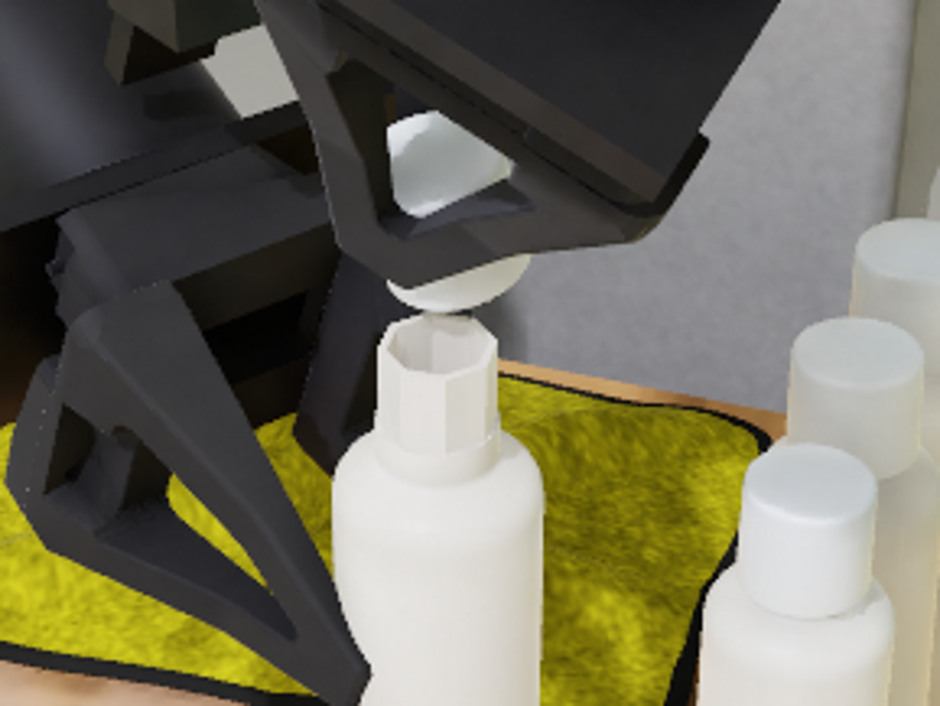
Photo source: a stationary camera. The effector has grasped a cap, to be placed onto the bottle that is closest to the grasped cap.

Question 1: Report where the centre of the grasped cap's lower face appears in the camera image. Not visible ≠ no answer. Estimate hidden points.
(459, 260)

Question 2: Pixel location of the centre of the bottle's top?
(437, 344)

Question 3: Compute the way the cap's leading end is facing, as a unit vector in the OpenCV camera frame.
[0.23, 0.70, 0.68]

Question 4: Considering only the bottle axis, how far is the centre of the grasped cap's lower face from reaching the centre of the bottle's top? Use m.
0.0092 m

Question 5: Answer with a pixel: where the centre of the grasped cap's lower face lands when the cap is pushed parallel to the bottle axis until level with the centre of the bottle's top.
(459, 306)

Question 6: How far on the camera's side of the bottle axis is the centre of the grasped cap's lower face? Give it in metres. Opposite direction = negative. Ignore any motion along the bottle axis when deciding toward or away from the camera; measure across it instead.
-0.0116

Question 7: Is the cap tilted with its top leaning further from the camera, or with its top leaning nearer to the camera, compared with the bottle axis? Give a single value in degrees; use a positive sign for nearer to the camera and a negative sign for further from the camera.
+9

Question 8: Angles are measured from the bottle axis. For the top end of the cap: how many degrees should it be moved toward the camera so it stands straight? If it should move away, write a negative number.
-9°

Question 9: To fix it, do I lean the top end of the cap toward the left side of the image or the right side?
Right side
